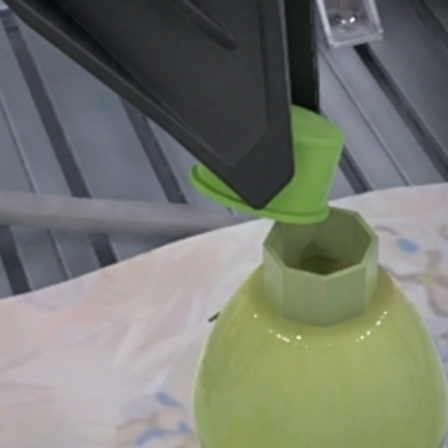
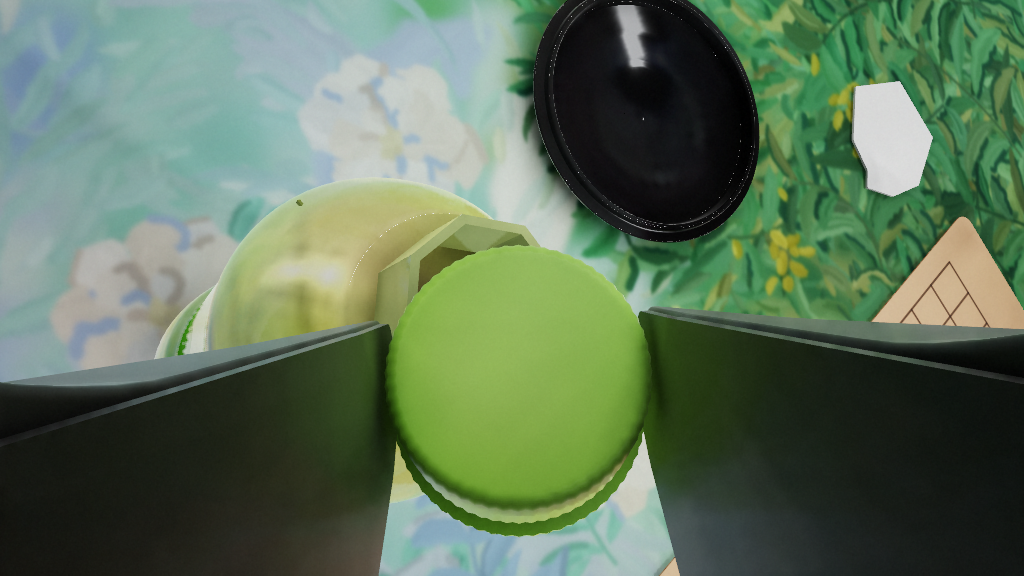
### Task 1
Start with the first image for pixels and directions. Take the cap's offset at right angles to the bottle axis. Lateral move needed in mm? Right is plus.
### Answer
14.3 mm
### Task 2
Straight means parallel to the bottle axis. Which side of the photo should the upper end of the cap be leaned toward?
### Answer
The left.
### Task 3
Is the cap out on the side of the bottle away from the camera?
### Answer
Yes
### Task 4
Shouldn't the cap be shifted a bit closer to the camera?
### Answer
Yes
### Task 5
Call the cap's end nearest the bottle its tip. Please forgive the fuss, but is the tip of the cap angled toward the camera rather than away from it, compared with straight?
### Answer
Yes
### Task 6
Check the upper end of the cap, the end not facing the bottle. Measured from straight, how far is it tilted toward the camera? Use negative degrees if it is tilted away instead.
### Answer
-24°
